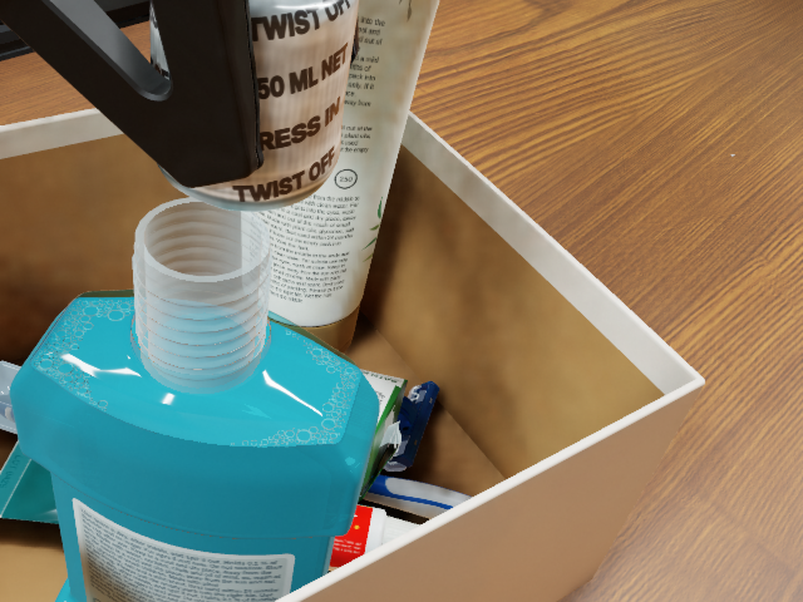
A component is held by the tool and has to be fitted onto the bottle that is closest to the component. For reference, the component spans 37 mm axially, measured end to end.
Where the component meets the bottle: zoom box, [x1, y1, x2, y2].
[60, 0, 530, 470]
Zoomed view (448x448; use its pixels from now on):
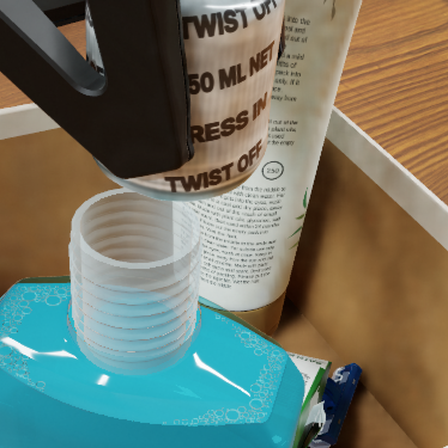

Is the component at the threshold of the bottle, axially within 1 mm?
no
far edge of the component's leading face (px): (176, 105)
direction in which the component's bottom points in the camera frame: [-0.18, 0.71, 0.68]
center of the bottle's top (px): (136, 225)

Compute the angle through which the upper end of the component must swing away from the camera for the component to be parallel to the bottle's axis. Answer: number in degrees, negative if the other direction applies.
1

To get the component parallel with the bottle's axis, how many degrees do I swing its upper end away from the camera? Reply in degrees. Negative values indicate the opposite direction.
1
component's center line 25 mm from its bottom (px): (185, 29)

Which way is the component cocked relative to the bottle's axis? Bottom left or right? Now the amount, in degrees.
left, 1°

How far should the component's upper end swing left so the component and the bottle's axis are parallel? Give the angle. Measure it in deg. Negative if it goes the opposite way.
1
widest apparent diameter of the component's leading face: 171 px
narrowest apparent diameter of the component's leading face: 99 px
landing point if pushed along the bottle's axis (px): (173, 200)
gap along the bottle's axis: 11.3 mm

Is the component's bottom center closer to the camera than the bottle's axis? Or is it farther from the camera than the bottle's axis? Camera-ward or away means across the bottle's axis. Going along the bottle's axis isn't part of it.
farther

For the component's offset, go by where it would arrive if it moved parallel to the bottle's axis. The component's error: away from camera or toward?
Away from the camera.
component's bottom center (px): (175, 152)
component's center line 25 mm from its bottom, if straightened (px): (182, 28)

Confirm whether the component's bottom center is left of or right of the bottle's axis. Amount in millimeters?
right, 6.6 mm

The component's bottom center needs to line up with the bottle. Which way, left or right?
left
